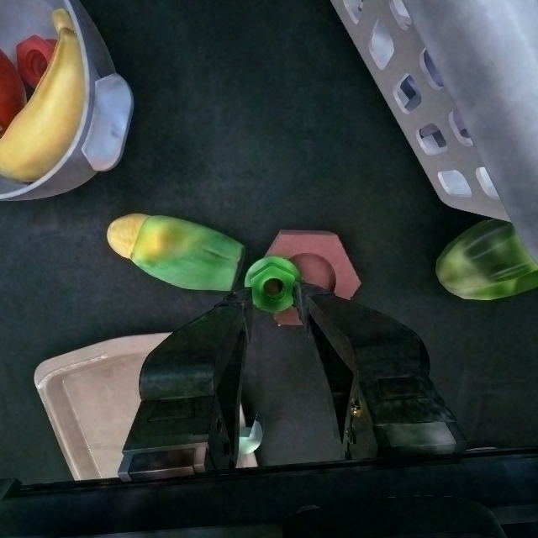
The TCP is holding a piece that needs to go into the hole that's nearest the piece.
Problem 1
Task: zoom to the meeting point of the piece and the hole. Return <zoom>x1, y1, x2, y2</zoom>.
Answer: <zoom>140, 190, 330, 380</zoom>
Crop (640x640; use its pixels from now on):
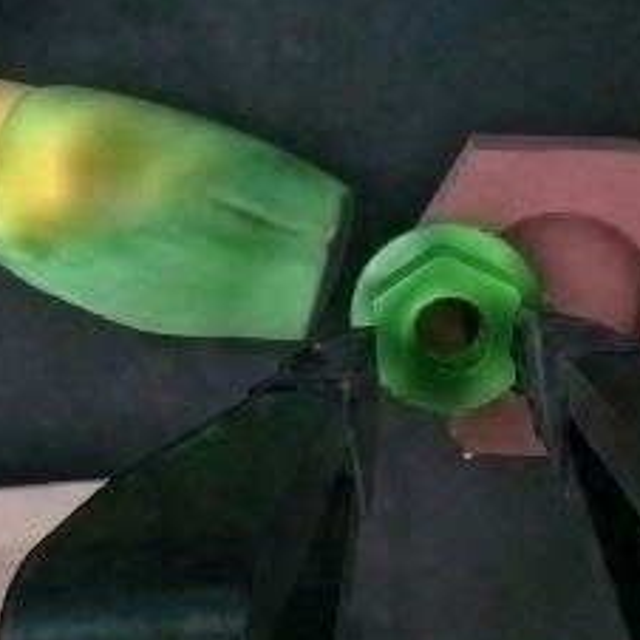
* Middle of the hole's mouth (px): (559, 309)
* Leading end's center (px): (447, 317)
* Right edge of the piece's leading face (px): (542, 305)
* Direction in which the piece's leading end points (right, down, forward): [-0.01, -0.17, 0.98]
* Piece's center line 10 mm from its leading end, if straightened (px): (445, 334)
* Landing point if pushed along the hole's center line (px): (447, 316)
